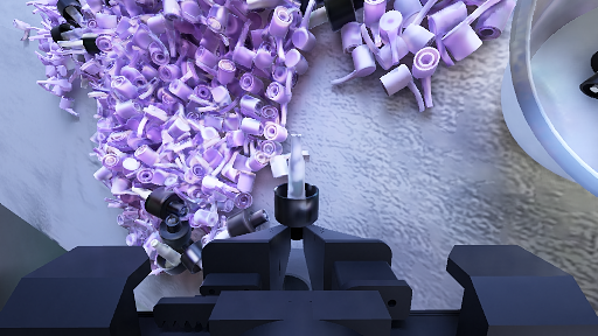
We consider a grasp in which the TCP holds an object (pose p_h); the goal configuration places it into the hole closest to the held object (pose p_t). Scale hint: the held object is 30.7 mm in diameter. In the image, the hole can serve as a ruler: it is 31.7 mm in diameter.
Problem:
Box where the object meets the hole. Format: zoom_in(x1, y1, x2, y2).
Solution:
zoom_in(170, 96, 410, 336)
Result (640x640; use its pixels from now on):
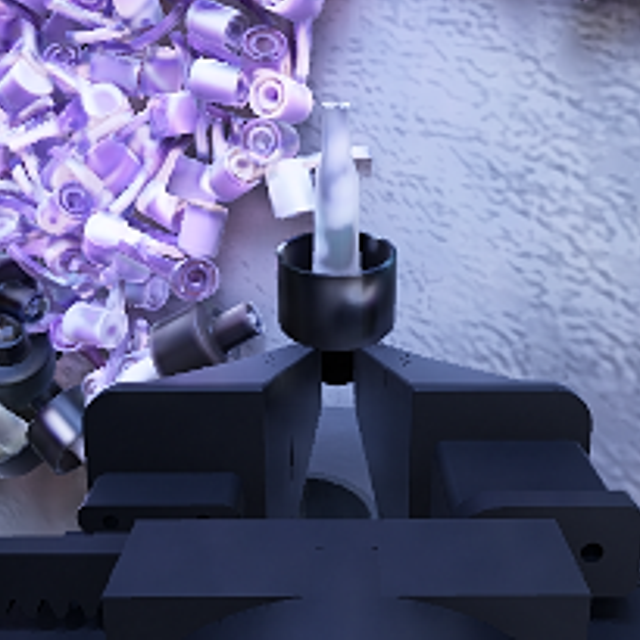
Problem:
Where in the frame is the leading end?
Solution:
(337, 370)
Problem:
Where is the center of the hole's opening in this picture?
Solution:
(307, 512)
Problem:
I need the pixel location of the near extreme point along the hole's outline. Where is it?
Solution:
(301, 555)
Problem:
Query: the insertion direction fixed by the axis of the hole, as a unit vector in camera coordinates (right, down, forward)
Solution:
[-0.11, 0.99, 0.06]
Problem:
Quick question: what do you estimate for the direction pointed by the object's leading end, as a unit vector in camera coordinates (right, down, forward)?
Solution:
[0.00, 0.96, 0.29]
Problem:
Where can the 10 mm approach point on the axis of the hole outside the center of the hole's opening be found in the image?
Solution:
(311, 472)
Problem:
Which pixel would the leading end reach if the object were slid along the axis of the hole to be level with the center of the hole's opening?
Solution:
(325, 477)
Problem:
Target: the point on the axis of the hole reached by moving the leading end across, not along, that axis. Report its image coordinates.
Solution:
(320, 393)
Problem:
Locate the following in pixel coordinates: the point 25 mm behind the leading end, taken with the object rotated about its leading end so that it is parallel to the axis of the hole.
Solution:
(347, 280)
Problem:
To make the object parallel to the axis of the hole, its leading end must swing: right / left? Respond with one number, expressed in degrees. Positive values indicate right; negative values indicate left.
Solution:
-6
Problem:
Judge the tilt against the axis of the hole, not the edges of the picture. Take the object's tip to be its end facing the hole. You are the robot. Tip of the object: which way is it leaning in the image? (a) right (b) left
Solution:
a
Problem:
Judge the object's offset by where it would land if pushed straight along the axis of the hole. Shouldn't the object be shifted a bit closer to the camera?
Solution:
Yes
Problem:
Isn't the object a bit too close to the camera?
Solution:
No
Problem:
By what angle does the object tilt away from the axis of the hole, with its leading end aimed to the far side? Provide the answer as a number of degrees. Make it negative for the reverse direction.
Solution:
14
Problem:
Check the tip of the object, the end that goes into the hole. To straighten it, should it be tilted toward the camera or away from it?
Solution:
Toward the camera
